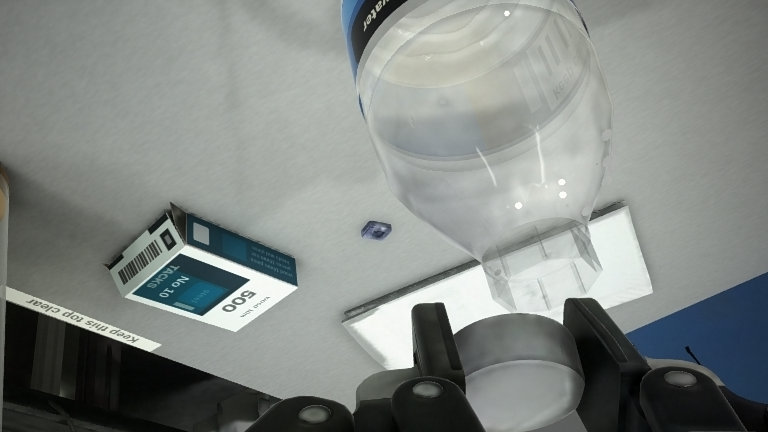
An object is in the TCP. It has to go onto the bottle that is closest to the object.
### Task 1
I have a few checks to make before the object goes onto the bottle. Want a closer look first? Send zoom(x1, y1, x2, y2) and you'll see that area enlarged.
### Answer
zoom(360, 92, 700, 432)
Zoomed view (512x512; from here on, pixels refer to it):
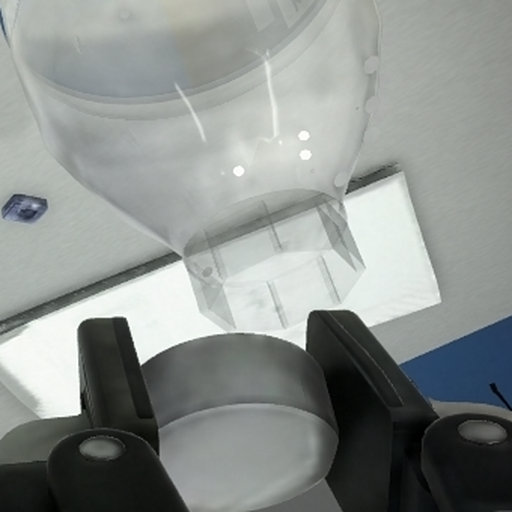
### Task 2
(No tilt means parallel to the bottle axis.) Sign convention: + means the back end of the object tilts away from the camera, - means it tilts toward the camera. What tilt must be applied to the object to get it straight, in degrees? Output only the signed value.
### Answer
+9.2
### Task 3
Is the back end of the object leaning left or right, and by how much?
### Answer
Left, 4.6°
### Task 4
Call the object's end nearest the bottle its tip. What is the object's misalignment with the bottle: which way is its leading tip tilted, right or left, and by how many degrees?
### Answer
Right, 4.6 degrees
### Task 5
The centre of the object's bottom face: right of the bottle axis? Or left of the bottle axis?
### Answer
left
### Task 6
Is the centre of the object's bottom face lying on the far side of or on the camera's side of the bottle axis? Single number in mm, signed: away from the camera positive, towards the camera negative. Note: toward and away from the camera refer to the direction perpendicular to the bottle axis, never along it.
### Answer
6.7
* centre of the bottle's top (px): (282, 290)
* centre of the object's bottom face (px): (220, 391)
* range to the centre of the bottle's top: 16.8 cm
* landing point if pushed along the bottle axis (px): (204, 337)
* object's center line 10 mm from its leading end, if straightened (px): (240, 455)
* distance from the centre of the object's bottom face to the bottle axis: 14.5 mm
